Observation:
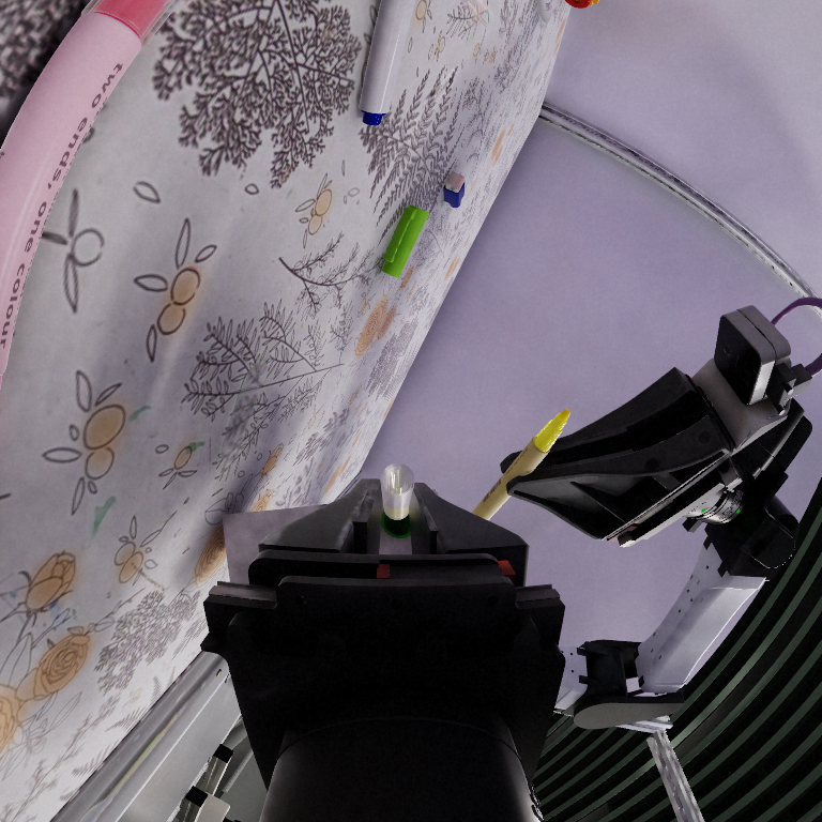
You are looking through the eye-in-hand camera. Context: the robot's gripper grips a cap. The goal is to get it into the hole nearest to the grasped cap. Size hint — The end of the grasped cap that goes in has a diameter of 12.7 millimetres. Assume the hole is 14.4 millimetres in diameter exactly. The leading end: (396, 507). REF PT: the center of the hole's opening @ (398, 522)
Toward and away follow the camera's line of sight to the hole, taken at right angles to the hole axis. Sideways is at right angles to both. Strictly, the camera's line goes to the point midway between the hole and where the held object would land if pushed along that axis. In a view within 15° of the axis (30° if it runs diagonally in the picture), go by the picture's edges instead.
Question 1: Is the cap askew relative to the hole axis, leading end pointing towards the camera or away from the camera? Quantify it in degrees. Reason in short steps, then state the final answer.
Leading end at (396, 507)
30 mm back along its center line: (397, 486)
If it were straight, that would be at (416, 474)
The difference has a component of 17.8 px towards the camera
At about 2.01 px/mm, that's 17.8 / 2.01 = 8.9 mm
Its back end leans asin(8.9 / 30) = 17° that way, so its leading end points away from the camera
=> 17° away

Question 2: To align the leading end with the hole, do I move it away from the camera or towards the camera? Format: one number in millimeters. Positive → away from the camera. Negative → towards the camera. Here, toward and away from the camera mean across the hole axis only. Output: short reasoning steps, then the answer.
Leading end at (396, 507), hole at (398, 522)
Gap along the axis ≈ 9.5 mm
Pushed straight in, it lands at (391, 516)
Its miss has a component of 1.7 px away from the camera
Scale that way ≈ 1.77 px/mm
Offset = 1.7 / 1.77 = 1.0 mm
=> -1.0

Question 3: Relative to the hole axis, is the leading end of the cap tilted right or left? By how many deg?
7° right
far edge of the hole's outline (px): (404, 511)
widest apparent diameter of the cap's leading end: 26 px
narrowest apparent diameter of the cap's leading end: 25 px
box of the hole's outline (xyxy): [383, 509, 412, 535]
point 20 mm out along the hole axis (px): (410, 503)
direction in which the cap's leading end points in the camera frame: [-0.04, 0.49, 0.87]
